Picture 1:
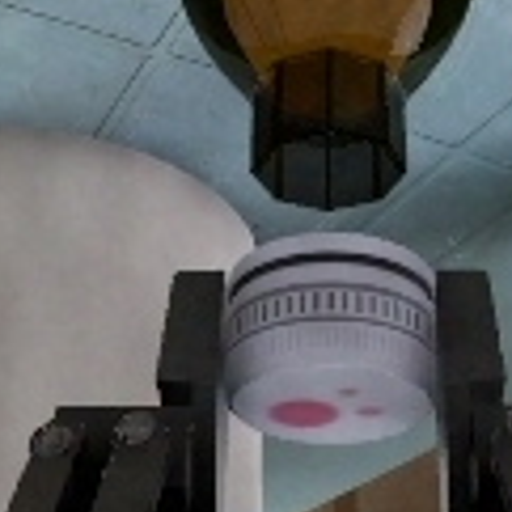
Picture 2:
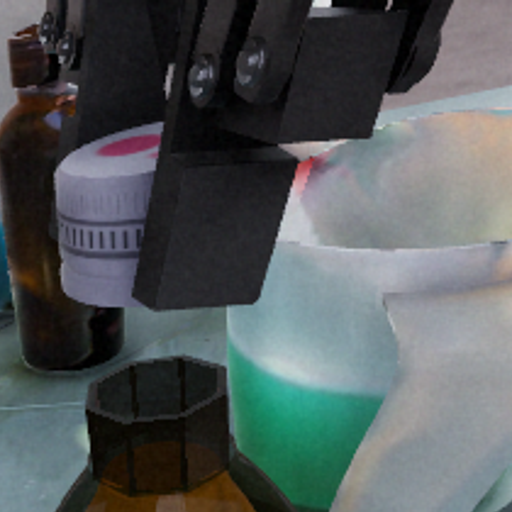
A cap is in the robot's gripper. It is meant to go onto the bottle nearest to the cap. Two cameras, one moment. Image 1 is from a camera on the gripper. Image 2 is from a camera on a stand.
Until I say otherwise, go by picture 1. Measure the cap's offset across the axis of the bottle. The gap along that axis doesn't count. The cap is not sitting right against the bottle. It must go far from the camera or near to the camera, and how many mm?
Far from the camera, by 1.7 mm.
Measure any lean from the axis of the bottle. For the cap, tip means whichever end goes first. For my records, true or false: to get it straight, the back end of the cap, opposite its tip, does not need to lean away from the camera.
False
